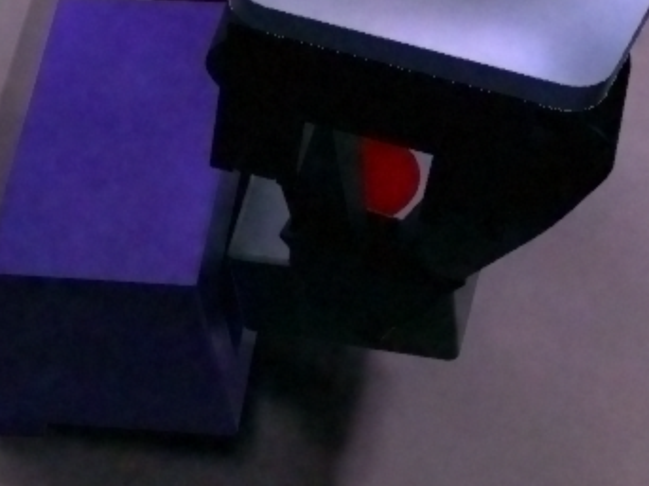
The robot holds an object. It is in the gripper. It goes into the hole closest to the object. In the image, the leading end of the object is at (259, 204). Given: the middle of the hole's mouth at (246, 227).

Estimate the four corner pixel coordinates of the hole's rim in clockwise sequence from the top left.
(257, 93), (273, 173), (236, 361), (216, 286)
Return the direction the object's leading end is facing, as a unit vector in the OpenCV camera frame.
[-0.98, -0.12, 0.14]
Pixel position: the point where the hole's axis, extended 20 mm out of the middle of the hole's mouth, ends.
(368, 234)
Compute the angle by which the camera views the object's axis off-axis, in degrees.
76
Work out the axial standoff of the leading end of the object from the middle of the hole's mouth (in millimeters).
1.3
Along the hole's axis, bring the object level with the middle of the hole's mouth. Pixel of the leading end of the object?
(252, 204)
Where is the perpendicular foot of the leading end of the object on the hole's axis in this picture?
(254, 227)
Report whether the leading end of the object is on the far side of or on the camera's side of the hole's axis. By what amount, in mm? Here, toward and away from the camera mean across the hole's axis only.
3.3 mm to the far side
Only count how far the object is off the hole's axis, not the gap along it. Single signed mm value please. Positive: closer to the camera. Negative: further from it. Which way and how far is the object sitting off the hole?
-3.3
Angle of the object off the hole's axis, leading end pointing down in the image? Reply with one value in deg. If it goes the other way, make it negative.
-3
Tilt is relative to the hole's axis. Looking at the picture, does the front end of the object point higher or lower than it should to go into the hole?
higher
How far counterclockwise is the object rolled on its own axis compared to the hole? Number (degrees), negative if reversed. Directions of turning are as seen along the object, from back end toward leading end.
-2
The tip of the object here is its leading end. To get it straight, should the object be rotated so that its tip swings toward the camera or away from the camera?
Toward the camera
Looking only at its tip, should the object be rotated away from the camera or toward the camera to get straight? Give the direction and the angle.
Toward the camera, 2°
